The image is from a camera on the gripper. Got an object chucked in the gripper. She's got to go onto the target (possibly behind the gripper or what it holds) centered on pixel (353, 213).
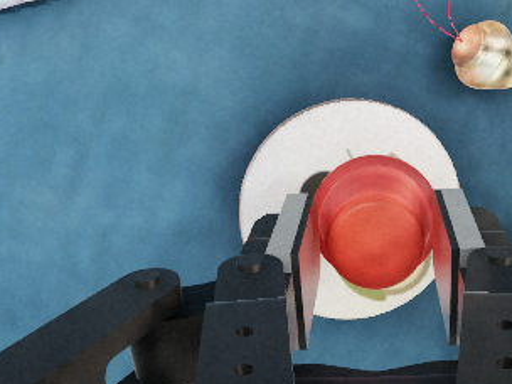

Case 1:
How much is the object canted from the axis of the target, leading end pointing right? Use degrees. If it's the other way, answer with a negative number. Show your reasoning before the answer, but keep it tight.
Leading end at [375, 218]
20 mm back along its center line: [375, 237]
If it were straight, that would be at [392, 236]
The difference has a component of 16.9 px left
At about 4.25 px/mm, that's 16.9 / 4.25 = 4.0 mm
Its tail end leans asin(4.0 / 20) = 12° that way, so its leading end points right
Answer: 12
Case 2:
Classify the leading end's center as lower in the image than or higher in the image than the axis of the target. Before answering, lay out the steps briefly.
Leading end at [375, 218], target at [353, 213]
Gap along the axis ≈ 34.5 mm
Pushed straight on, it lands at [353, 194]
Its miss has a component of 18.9 px up in the image
Scale that way ≈ 3.14 px/mm
Offset = 18.9 / 3.14 = 6.0 mm
Answer: Higher
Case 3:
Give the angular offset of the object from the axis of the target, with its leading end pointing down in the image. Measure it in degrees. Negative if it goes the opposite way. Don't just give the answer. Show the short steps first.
Leading end at [375, 218]
20 mm back along its center line: [375, 237]
If it were straight, that would be at [392, 236]
The difference has a component of 0.7 px down in the image
At about 4.2 px/mm, that's 0.7 / 4.2 = 0.2 mm
Its tail end leans asin(0.2 / 20) = 1° that way, so its leading end points up in the image
Answer: -1
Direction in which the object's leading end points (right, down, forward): [0.04, -0.14, 0.99]
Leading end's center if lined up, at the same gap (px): [376, 240]
